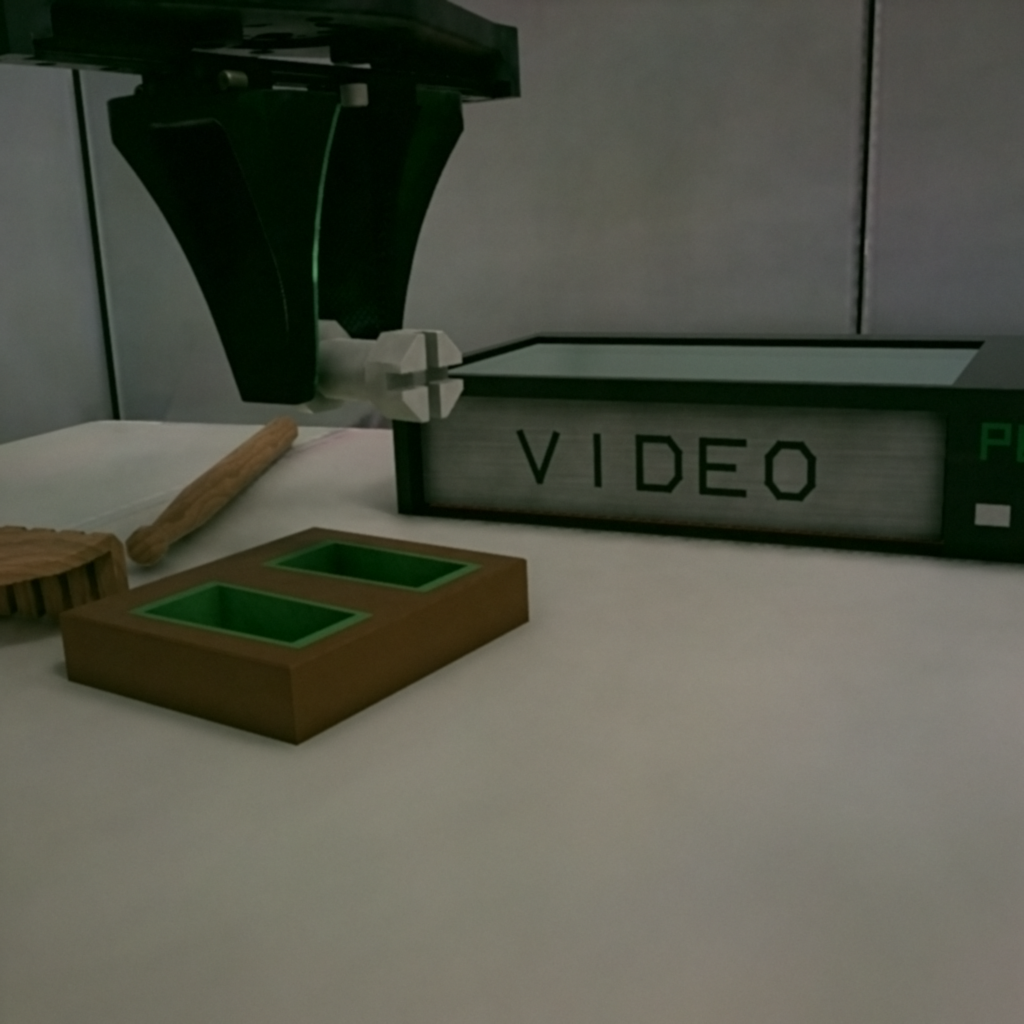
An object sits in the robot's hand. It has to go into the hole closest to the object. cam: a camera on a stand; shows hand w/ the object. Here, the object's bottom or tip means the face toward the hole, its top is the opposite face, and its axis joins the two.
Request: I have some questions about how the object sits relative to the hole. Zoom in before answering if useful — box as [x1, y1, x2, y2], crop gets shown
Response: [220, 320, 620, 720]
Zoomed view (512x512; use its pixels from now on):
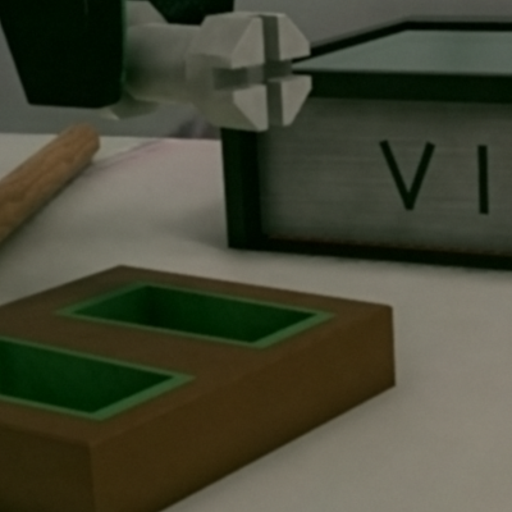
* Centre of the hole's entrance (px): [194, 312]
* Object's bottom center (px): [191, 122]
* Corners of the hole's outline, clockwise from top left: [69, 313], [146, 285], [321, 312], [248, 344]
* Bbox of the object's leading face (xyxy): [96, 108, 287, 136]

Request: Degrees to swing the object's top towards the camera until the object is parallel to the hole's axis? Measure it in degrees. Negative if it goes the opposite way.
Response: 0

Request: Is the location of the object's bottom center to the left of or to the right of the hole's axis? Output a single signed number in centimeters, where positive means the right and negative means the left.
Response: 0.21

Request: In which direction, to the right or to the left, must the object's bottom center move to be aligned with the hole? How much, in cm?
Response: 0.21 cm left

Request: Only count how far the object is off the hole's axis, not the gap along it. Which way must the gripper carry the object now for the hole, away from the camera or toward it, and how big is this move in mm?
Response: Away from the camera, 7.4 mm.

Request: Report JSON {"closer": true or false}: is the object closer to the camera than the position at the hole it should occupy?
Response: {"closer": true}

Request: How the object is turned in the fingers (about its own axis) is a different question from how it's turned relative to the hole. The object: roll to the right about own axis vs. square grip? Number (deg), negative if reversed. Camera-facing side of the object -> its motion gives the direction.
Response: -7

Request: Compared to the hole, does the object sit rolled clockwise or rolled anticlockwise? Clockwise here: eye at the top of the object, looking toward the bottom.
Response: Clockwise
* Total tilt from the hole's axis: 0°
